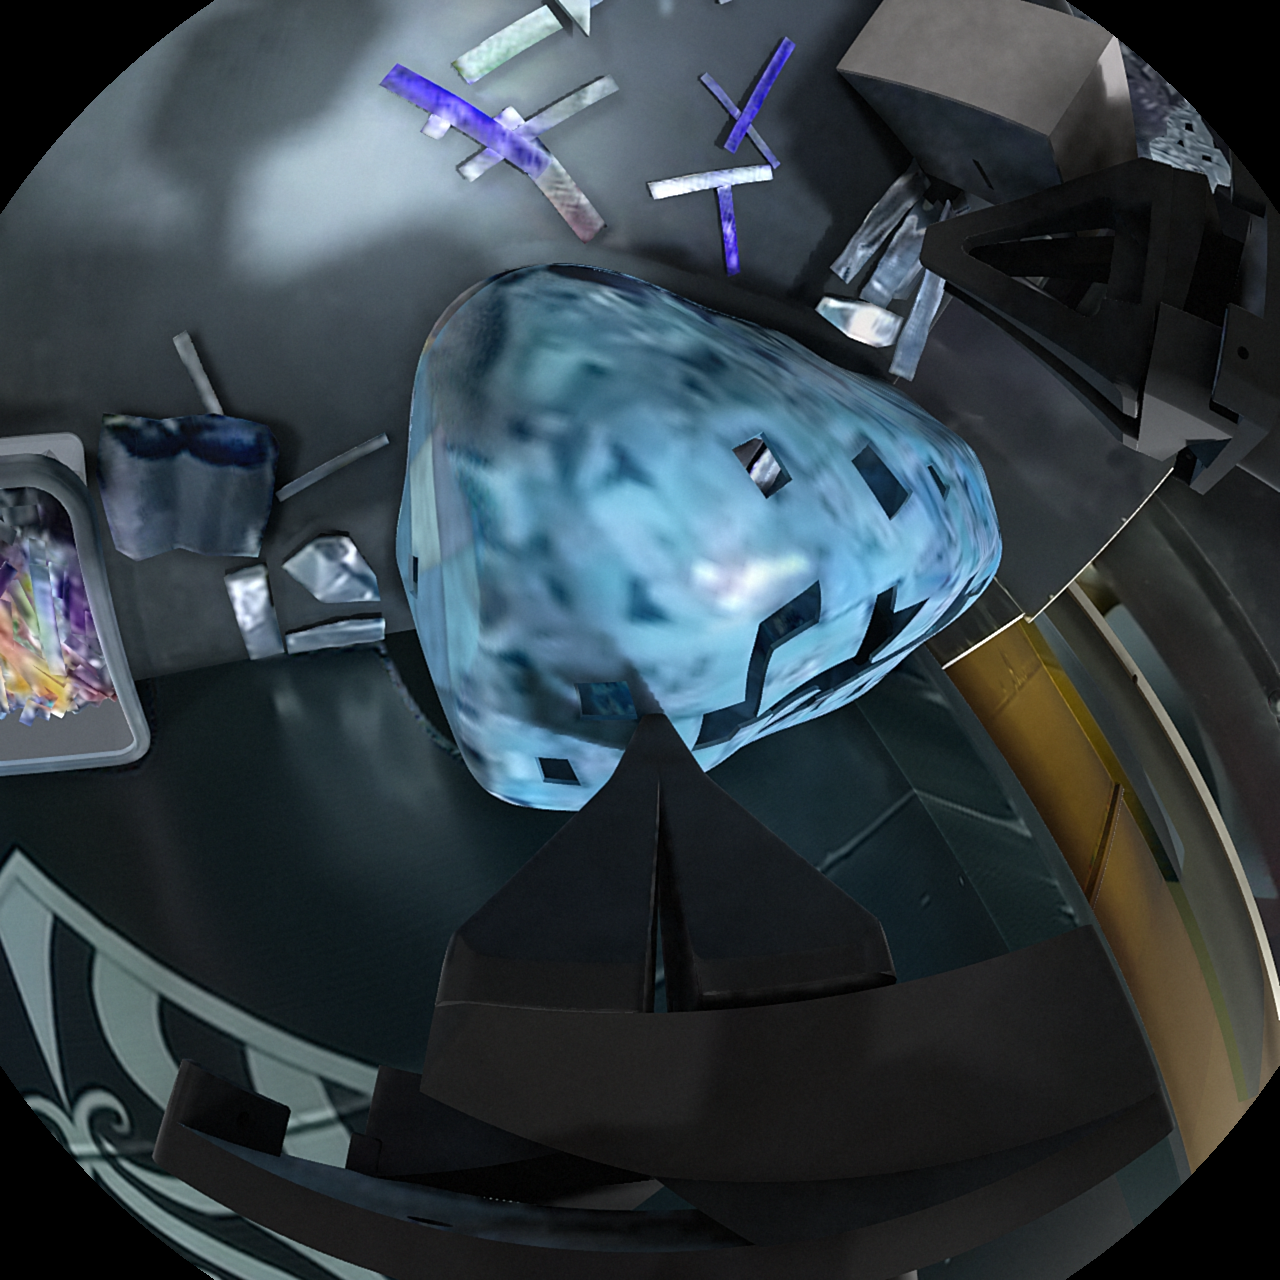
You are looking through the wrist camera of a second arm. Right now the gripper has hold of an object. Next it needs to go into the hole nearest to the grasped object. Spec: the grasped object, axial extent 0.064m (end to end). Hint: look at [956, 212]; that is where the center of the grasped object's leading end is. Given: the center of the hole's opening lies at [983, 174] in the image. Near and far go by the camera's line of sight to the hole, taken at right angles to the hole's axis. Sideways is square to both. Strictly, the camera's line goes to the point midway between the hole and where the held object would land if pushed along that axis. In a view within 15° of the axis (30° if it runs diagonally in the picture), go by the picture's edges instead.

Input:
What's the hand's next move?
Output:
Tilt the object's back end 13.6° left and 9.3° farther from the camera, pivoting on its leading end. Shift the object 0.6 mm right and 2.3 mm closer to the camera. Then slide it straight in.

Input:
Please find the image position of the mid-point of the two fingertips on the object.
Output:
[933, 258]

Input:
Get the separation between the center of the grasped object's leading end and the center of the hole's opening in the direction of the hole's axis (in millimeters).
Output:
17.7 mm

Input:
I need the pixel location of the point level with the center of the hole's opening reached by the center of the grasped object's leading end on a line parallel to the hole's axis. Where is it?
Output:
[981, 175]
